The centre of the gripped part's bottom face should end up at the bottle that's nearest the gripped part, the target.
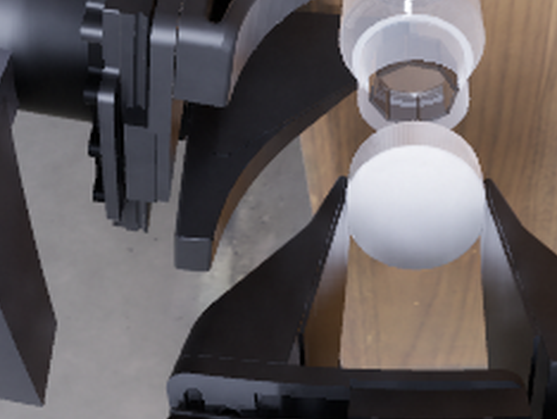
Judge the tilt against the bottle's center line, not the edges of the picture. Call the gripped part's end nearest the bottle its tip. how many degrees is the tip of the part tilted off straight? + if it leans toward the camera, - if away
-25.8°
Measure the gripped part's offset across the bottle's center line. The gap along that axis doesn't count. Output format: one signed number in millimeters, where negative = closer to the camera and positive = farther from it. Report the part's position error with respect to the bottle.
13
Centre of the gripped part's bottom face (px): [415, 182]
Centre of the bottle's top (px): [413, 95]
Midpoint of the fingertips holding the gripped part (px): [419, 197]
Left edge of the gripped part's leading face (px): [348, 183]
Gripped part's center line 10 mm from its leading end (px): [415, 197]
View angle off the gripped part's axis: 25.1°
